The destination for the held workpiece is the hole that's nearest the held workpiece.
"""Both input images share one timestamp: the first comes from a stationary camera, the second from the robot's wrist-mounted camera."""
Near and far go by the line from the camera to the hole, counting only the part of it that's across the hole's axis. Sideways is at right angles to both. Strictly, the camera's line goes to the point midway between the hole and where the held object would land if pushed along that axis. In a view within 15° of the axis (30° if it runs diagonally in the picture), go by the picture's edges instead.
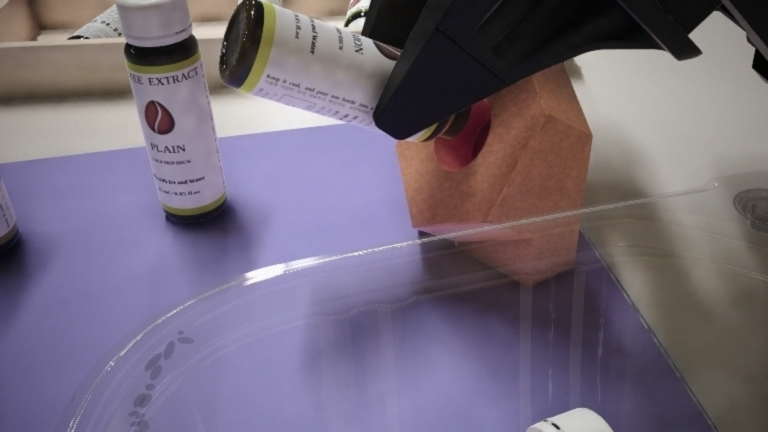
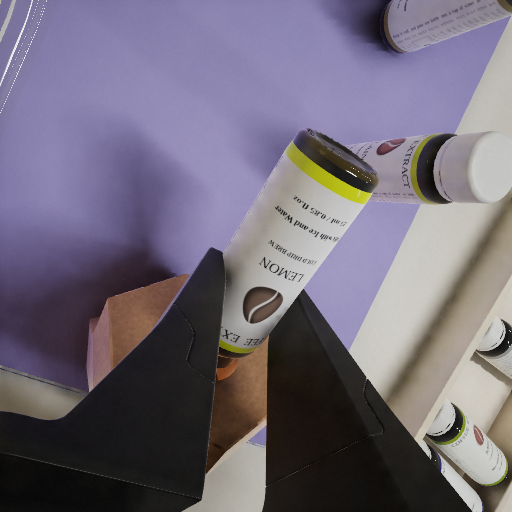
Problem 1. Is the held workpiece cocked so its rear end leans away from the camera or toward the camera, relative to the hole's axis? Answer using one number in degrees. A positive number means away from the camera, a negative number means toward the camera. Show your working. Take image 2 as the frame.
If it were straight, the held workpiece would be seen about 44° from end-on
It's seen about 52° from end-on
Its rear end leans 52 - 44 = 8° away from the camera, so its leading end points toward the camera
Answer: 8
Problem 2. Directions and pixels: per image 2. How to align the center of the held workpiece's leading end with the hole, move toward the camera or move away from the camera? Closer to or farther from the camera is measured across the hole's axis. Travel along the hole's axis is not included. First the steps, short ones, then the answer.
Image 2: leading end at (210, 347), hole at (203, 346)
Image 1: leading end at (455, 112), hole at (461, 131)
Let g be the gap along the axis, d the offset away from image 2's camera, and s the offset to the right in image 2
s ≈ 2.1 mm
In image 2 it looks 1.1 mm out along the axis: 0.69 g + 0.72 d - 0.01 s = 1.1
In image 1 it looks -4.4 mm across the axis (down is positive): 0.72 d - 0.7 s = -4.4
Solving: g = 5.9 mm, d = -4.1 mm
Answer: away
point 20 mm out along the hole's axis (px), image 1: (411, 109)
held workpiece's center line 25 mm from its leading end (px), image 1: (383, 89)
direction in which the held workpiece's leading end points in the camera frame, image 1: [0.86, 0.20, 0.47]
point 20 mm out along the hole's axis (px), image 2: (229, 306)
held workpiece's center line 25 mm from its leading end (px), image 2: (250, 288)
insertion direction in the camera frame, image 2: [-0.45, 0.71, 0.54]
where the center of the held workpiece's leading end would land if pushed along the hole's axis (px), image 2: (203, 358)
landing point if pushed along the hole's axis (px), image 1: (470, 119)
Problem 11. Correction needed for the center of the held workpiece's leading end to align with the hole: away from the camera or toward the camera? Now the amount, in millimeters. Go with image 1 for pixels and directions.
1.4 mm away
